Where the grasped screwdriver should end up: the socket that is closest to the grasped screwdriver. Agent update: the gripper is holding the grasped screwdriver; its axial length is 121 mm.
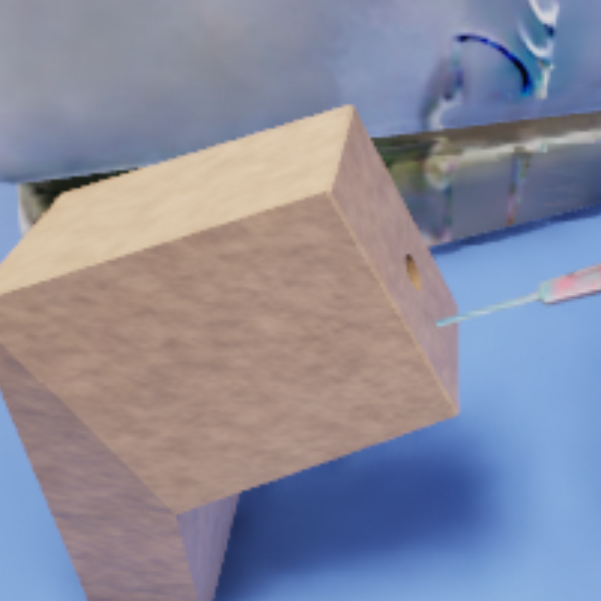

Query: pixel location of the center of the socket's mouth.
(412, 272)
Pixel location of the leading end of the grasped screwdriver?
(436, 324)
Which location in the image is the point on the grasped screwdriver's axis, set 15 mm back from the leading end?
(520, 301)
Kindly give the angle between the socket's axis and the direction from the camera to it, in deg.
75
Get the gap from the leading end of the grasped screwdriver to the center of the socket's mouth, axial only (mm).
0.8
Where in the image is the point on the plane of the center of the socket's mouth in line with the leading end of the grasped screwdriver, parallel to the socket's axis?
(432, 325)
